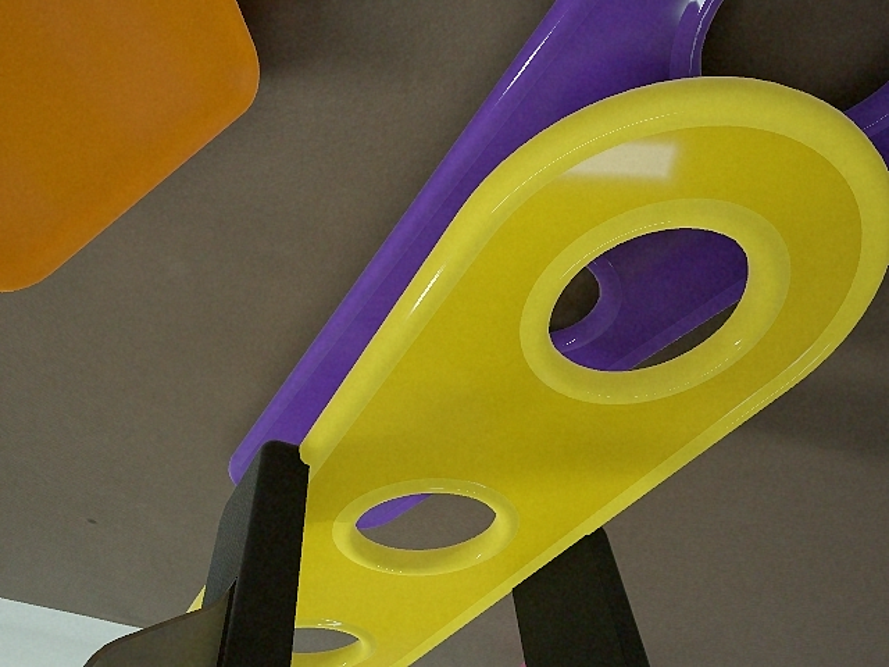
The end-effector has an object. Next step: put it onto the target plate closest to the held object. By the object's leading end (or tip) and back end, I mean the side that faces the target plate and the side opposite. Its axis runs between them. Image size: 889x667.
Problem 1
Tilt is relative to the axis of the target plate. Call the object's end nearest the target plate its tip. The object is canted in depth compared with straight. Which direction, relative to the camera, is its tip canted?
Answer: Away from the camera
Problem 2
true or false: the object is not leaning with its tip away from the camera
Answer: false
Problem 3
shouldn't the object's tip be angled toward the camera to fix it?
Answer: yes
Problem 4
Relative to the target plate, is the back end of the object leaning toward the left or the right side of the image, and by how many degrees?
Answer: Toward the right side, 12 degrees
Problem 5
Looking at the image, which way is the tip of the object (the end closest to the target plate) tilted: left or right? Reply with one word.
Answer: left
